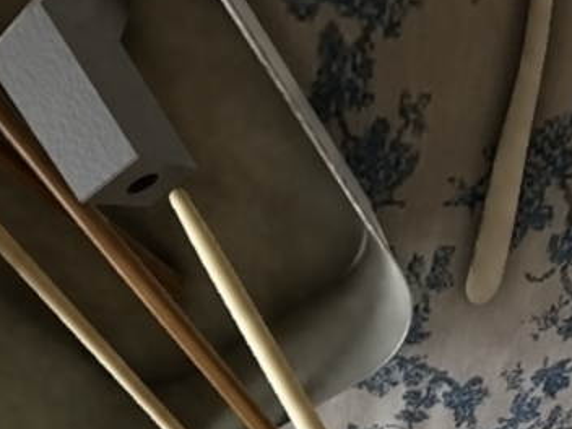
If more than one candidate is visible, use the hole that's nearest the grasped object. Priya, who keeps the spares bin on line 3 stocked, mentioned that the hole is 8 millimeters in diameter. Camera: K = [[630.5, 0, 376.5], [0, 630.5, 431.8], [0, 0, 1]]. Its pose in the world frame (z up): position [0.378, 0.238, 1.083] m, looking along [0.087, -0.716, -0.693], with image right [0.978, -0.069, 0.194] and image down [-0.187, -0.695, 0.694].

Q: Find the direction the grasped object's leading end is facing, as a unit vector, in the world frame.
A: [-0.32, 0.54, -0.78]
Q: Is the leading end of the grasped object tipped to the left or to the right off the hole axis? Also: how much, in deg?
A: 3° right
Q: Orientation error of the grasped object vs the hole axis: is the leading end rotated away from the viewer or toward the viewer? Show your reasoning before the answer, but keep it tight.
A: If it were straight, the grasped object would be seen about 75° from end-on
It's seen about 57° from end-on
Its tail end leans 75 - 57 = 18° toward the viewer, so its leading end points away from the viewer
So: Away
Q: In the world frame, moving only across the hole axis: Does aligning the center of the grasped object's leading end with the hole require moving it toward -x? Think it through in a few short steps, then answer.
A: Move to the right ≈ -5.1 mm, along [0.93, 0.25, -0.27]
Move away from the viewer ≈ -0.4 mm, along [-0.06, -0.61, -0.79]
x: -5.1 × 0.93 + -0.4 × -0.06 = -4.7 mm
So: Yes
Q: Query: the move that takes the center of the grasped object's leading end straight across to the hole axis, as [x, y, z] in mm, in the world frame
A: [-4.7, -1.0, 1.7]
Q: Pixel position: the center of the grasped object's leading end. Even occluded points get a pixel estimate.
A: (175, 193)
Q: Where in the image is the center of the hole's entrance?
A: (142, 183)
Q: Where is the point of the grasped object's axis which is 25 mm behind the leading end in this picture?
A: (229, 286)
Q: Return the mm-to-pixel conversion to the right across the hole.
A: 4.6
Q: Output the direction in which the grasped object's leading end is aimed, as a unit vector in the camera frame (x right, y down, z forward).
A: [-0.50, -0.86, 0.12]
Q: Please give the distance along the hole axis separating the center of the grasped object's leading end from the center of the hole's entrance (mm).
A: 4.9
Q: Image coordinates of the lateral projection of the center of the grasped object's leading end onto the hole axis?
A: (155, 204)
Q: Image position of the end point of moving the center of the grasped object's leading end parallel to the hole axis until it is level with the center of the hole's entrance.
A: (163, 172)
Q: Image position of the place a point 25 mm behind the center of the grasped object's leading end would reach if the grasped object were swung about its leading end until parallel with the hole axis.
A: (238, 292)
